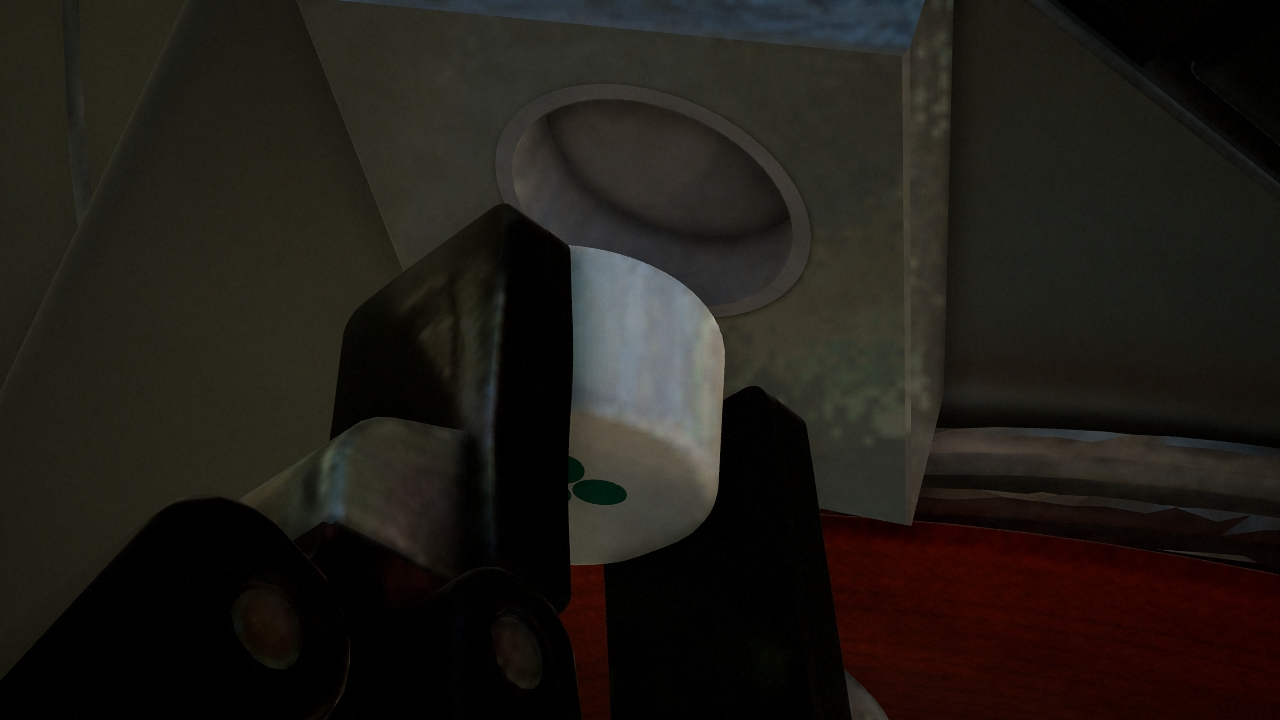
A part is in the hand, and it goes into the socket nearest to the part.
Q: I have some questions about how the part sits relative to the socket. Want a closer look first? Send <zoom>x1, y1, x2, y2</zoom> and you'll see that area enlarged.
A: <zoom>180, 20, 880, 720</zoom>
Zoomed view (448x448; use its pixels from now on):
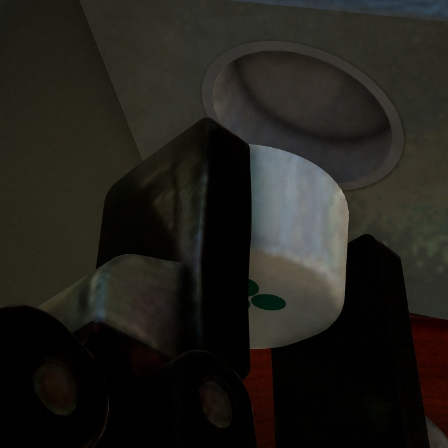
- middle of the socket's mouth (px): (300, 121)
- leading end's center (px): (249, 203)
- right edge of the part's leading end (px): (344, 224)
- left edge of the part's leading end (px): (151, 182)
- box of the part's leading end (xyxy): [150, 139, 348, 258]
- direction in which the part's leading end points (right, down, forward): [0.06, -0.81, 0.58]
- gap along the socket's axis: 20 mm
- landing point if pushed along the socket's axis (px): (291, 107)
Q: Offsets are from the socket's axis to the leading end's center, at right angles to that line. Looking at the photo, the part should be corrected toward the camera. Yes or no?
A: No
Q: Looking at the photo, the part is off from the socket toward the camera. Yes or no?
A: Yes
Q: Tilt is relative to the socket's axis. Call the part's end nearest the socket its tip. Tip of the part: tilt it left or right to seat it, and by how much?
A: Right by 14°
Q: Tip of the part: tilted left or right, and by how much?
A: Left by 14°
